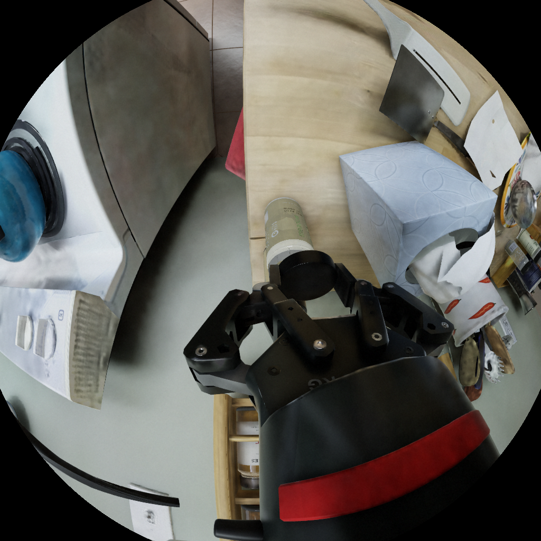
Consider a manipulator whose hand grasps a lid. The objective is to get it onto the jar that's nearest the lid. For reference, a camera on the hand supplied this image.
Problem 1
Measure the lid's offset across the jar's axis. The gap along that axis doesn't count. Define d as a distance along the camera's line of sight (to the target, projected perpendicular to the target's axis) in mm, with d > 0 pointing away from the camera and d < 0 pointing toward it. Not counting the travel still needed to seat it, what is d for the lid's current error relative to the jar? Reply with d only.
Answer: -6.0
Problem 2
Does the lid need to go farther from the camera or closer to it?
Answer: Farther from the camera, by 6.0 mm.
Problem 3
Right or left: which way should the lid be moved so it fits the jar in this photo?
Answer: left
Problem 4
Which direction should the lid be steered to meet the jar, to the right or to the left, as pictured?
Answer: It should be steered to the left.
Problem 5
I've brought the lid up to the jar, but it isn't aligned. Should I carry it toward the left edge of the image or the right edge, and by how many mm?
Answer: The left edge, 10.6 mm
